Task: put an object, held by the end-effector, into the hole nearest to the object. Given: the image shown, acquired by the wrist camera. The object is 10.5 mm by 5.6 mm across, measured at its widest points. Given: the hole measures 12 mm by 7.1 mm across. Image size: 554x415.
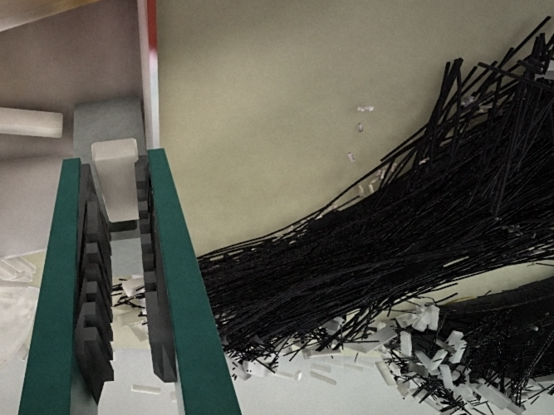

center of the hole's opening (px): (118, 222)
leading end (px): (126, 213)
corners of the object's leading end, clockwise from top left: (108, 207), (142, 203), (144, 219), (109, 223)
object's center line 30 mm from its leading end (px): (115, 153)
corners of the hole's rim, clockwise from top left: (100, 215), (136, 211), (137, 229), (100, 233)
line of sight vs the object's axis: 28°
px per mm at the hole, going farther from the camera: 2.6
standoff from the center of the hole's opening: 7.4 mm
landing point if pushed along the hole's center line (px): (128, 225)
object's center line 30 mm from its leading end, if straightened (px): (111, 145)
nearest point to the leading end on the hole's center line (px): (115, 210)

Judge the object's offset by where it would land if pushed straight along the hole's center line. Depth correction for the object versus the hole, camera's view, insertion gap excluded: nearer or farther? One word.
farther

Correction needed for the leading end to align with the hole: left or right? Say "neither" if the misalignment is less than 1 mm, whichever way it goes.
left

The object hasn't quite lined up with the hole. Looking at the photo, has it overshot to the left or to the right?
It has overshot to the right.

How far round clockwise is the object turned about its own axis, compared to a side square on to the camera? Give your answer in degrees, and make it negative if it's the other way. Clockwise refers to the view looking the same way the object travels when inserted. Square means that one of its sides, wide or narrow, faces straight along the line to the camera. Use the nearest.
4

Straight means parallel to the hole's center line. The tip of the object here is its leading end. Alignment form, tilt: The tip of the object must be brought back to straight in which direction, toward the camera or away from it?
The tip must be brought back 5° toward the camera.

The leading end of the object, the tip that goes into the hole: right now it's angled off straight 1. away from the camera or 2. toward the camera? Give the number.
1
